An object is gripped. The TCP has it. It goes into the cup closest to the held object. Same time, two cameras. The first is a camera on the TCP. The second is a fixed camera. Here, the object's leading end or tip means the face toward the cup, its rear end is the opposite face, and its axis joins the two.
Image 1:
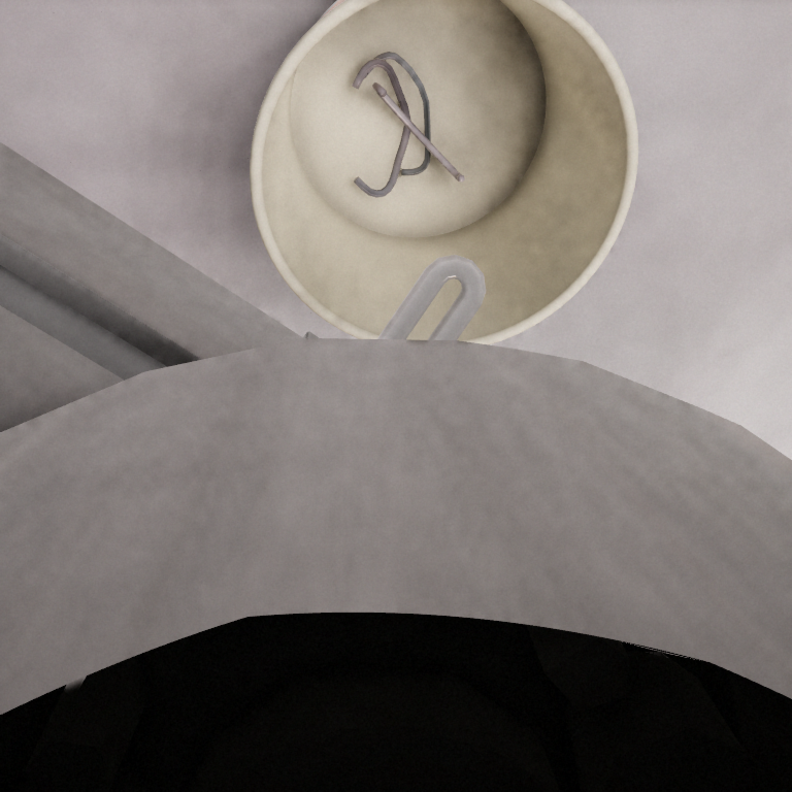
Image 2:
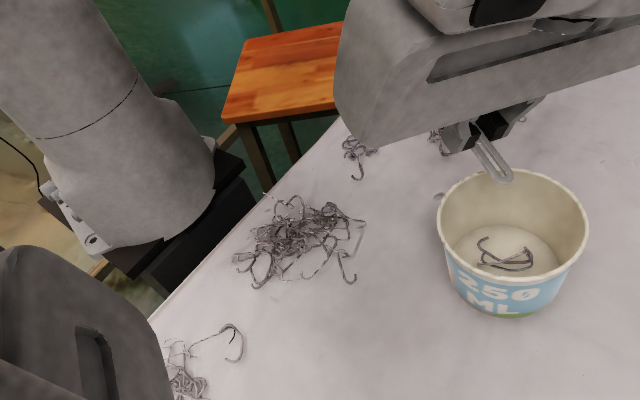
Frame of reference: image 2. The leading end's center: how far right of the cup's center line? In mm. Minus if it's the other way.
-21

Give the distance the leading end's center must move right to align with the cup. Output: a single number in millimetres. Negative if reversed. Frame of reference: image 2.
21

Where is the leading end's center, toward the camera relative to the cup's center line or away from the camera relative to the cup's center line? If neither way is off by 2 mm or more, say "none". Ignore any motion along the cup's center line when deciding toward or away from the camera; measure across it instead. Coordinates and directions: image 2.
Away

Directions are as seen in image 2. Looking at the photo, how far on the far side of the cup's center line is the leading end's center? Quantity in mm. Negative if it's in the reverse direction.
23

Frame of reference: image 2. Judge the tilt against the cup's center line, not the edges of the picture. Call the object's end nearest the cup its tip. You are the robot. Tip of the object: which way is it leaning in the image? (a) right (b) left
b

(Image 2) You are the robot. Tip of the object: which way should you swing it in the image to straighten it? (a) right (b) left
a

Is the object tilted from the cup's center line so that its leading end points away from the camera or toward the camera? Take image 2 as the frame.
Away
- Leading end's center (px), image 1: (390, 374)
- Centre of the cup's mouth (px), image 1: (446, 189)
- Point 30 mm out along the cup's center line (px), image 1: (465, 238)
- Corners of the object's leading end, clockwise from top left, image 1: (442, 242), (495, 280), (343, 495), (291, 463)
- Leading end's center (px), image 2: (481, 149)
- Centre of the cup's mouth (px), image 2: (509, 218)
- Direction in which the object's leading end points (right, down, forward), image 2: [-0.06, 0.51, 0.86]
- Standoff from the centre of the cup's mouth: 42 mm
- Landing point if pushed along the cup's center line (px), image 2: (479, 190)
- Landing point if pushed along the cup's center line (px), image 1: (379, 287)

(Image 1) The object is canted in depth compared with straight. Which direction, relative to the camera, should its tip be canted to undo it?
Toward the camera

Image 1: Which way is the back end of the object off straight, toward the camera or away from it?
Toward the camera, by 19°.
